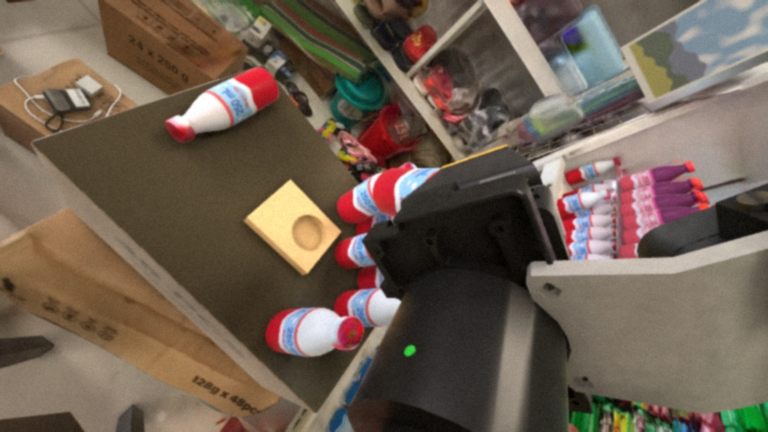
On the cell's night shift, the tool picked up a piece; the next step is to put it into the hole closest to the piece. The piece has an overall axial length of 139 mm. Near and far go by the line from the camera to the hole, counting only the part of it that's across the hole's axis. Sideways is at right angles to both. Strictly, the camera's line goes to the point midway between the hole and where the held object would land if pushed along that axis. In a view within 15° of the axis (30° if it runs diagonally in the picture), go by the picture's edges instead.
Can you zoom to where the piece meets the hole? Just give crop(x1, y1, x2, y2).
crop(260, 110, 450, 300)
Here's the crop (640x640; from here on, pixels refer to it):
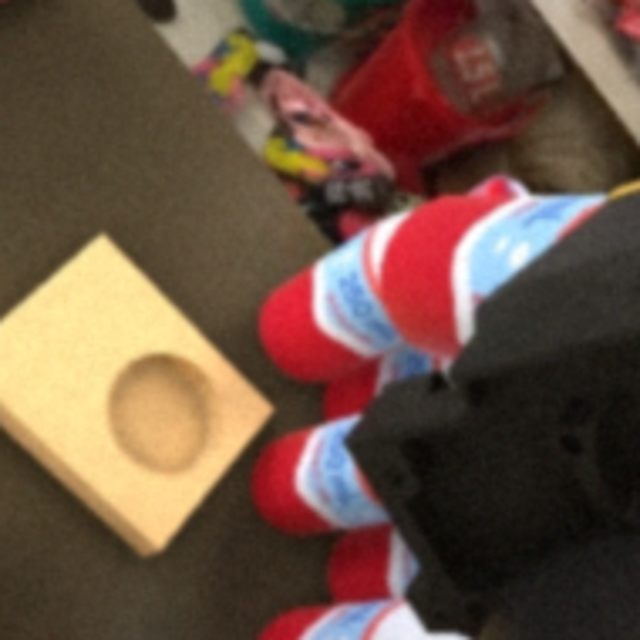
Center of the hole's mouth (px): (167, 412)
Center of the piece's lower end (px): (446, 275)
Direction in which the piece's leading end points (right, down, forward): [-0.45, -0.14, 0.88]
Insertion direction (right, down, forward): [-0.61, 0.28, 0.74]
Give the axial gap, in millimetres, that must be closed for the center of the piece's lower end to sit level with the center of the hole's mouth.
Unclear at this size: probably 111 to 152 mm. A closer look would help.
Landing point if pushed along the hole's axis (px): (219, 399)
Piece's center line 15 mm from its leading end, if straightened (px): (479, 257)
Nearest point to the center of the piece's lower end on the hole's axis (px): (386, 287)
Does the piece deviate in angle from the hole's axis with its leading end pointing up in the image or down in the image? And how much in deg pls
17° up
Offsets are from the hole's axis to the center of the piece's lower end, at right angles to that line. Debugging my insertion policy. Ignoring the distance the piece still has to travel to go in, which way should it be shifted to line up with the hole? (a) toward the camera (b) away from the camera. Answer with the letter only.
a
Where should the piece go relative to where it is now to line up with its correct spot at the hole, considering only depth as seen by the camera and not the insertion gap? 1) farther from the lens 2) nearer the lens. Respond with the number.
2
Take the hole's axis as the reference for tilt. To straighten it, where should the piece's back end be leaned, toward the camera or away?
It should be leaned away from the camera.
